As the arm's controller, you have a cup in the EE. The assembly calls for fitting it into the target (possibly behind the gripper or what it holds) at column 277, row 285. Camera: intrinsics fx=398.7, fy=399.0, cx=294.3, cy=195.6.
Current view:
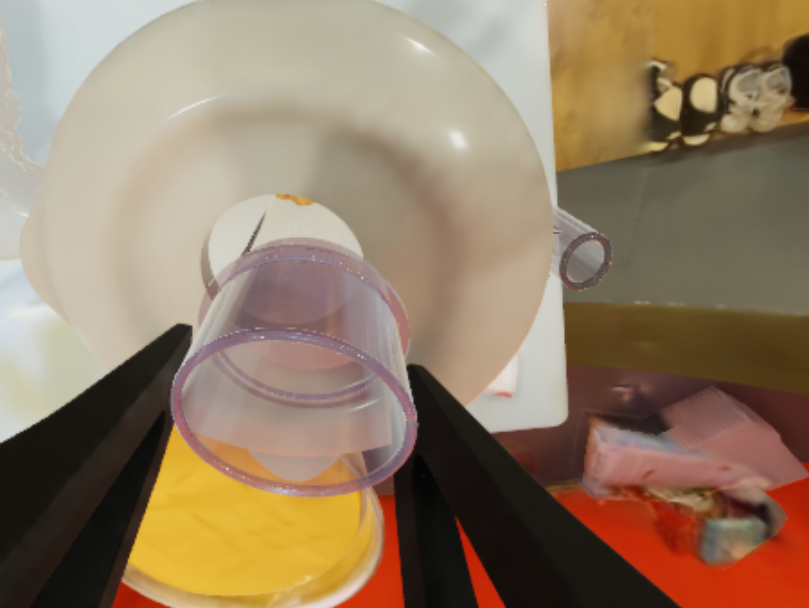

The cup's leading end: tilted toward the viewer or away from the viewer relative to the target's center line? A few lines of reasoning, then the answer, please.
Leading end at (305, 309)
20 mm back along its center line: (295, 380)
If it were straight, that would be at (297, 371)
The difference has a component of 9.7 px away from the viewer
At about 4.12 px/mm, that's 9.7 / 4.12 = 2.4 mm
Its tail end leans asin(2.4 / 20) = 7° that way, so its leading end points toward the viewer
Answer: toward
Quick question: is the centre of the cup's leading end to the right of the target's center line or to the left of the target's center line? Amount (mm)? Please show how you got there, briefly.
Leading end at (305, 309), target at (277, 285)
Gap along the axis ≈ 7.1 mm
Pushed straight in, it lands at (307, 292)
Its miss has a component of 30.5 px to the right
Scale that way ≈ 3.93 px/mm
Offset = 30.5 / 3.93 = 7.8 mm
Answer: right, 7.8 mm
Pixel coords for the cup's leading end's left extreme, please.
(222, 292)
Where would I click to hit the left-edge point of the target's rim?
(104, 251)
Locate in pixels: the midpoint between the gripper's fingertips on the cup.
(295, 367)
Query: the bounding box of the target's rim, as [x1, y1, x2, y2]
[106, 102, 461, 420]
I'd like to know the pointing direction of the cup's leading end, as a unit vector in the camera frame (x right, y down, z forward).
[0.11, -0.44, 0.89]
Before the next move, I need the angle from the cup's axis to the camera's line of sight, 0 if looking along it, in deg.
42 degrees
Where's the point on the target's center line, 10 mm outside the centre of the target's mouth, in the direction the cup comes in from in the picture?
(271, 308)
